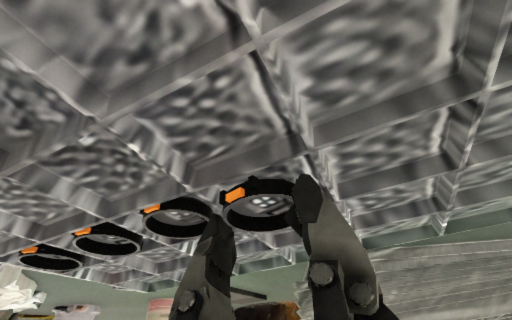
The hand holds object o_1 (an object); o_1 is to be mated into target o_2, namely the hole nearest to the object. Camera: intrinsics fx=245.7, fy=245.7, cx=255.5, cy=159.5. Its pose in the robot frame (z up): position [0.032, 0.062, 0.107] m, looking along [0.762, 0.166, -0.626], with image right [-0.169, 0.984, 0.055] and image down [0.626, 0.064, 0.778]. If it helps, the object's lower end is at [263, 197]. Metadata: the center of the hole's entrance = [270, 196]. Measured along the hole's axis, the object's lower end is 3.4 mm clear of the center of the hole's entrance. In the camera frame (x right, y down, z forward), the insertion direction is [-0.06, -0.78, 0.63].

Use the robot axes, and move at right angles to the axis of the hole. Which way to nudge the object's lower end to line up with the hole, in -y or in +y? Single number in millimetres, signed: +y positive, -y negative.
5.0

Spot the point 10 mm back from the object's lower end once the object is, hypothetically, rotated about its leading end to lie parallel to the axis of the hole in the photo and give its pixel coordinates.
[265, 213]

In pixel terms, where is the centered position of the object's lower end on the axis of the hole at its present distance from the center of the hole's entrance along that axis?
[270, 201]

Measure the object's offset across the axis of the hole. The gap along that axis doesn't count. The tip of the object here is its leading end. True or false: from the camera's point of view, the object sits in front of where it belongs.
True

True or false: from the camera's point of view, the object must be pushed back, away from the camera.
True

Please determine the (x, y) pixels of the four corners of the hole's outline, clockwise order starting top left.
[197, 190], [310, 152], [334, 201], [243, 225]

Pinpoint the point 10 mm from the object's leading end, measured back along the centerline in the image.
[265, 213]

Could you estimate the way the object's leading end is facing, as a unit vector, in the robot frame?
[-0.01, 0.00, -1.00]

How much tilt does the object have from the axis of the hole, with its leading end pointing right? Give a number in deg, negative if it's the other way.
0

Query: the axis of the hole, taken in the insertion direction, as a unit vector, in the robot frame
[0.00, 0.00, -1.00]

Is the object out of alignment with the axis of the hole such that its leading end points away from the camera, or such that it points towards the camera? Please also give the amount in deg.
Towards, 1°

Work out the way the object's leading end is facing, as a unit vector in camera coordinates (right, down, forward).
[-0.05, -0.78, 0.62]

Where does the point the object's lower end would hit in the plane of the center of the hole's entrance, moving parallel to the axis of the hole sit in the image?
[263, 192]
